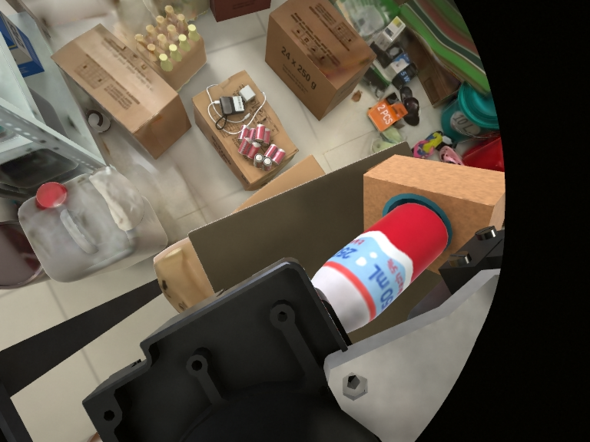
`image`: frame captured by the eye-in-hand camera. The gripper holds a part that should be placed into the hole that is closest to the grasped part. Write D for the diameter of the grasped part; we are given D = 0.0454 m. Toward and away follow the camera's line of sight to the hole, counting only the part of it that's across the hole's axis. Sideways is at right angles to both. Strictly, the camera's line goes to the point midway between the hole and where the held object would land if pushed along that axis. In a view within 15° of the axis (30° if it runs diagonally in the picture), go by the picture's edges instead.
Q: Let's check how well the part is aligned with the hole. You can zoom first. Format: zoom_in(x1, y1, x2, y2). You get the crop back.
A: zoom_in(300, 150, 500, 350)
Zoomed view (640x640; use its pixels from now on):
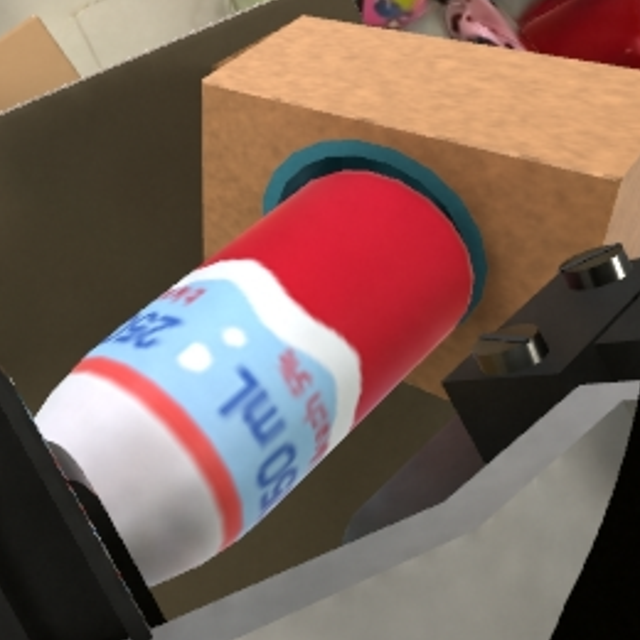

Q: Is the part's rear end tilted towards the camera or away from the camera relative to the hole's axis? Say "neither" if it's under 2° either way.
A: away

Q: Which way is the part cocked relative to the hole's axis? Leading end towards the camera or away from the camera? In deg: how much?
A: towards, 6°

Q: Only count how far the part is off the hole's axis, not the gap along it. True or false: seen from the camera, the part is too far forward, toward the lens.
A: True

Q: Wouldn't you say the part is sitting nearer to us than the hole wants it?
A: Yes

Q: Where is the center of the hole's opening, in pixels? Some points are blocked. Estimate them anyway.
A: (364, 243)

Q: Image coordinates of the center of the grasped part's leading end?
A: (383, 249)

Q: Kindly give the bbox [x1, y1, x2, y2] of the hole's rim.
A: [276, 155, 467, 327]

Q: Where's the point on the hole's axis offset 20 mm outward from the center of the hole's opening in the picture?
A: (322, 284)

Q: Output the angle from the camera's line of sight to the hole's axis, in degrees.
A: 41°

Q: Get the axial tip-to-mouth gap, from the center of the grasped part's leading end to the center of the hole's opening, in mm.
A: 2 mm

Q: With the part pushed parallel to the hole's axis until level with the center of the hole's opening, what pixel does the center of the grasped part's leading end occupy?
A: (388, 244)

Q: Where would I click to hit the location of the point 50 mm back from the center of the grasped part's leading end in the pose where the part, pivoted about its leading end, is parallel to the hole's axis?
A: (267, 362)
